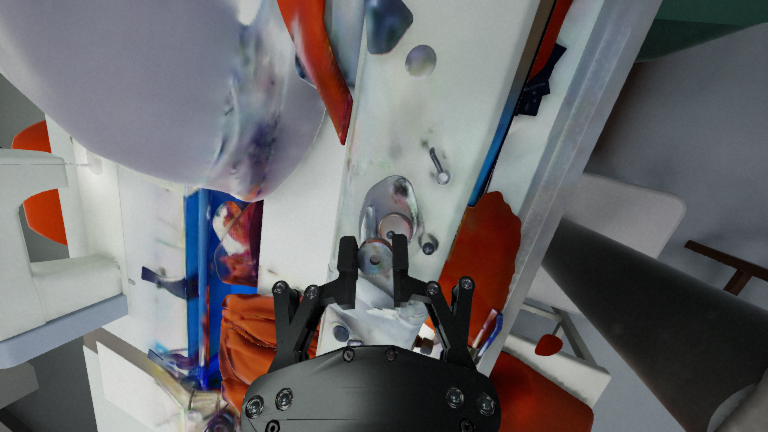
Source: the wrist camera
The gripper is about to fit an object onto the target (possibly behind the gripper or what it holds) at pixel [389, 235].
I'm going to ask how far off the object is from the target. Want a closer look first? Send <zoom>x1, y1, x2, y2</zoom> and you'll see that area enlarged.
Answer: <zoom>320, 190, 420, 290</zoom>
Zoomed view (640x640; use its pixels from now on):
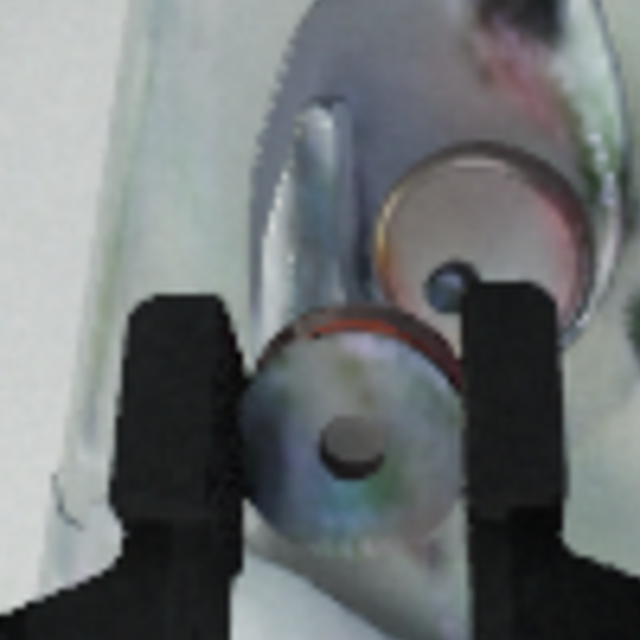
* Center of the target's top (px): [446, 293]
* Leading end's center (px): [359, 411]
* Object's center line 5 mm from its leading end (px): [355, 432]
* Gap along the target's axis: 30.4 mm
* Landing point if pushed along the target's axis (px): [444, 312]
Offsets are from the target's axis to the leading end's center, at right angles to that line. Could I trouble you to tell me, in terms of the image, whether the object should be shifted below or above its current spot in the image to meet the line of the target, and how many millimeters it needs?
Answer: Above, 2.3 mm
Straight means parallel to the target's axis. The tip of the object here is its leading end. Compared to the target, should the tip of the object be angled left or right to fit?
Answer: Right.
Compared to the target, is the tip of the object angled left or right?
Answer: Left.
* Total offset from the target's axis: 2.3 mm
